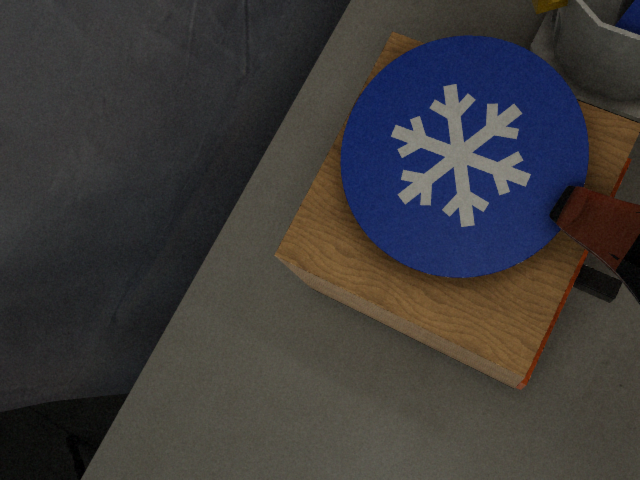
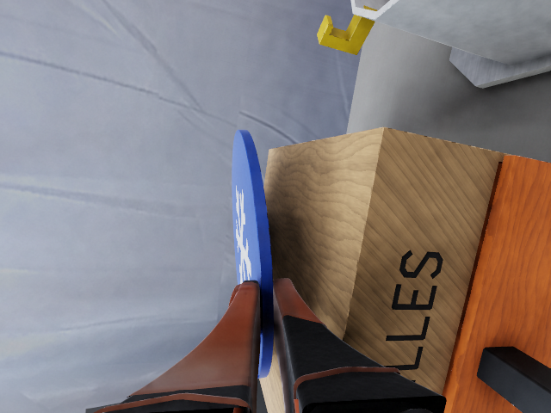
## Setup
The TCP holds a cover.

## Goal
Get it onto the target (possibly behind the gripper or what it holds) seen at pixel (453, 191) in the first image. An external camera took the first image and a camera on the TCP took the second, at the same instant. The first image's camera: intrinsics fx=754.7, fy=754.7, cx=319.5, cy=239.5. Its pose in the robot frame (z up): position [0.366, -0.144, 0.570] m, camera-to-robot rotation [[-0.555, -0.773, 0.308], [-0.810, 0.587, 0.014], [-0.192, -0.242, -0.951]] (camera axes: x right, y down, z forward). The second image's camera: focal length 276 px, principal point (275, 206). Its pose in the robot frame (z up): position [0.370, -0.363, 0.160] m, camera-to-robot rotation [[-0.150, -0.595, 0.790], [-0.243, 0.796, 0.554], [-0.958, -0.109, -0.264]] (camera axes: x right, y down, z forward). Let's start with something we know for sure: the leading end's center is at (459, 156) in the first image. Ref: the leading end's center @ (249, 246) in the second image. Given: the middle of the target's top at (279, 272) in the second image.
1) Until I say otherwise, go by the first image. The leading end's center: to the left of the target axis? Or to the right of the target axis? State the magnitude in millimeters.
5 mm right
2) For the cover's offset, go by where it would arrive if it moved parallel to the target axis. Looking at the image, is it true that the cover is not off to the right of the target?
No
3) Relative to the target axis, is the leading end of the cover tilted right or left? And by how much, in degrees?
6° right
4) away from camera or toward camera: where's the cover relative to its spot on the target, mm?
away from camera, 15 mm
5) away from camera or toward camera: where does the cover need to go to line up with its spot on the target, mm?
toward camera, 15 mm
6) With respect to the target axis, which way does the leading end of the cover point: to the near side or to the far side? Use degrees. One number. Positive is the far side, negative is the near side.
+8
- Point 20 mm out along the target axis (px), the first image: (452, 181)
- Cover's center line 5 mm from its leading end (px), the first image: (458, 154)
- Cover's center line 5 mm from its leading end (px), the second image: (241, 247)
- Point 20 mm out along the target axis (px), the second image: (250, 271)
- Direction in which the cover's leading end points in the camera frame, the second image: [0.97, -0.06, 0.22]
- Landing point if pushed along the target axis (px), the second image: (281, 248)
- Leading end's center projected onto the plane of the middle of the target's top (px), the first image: (460, 168)
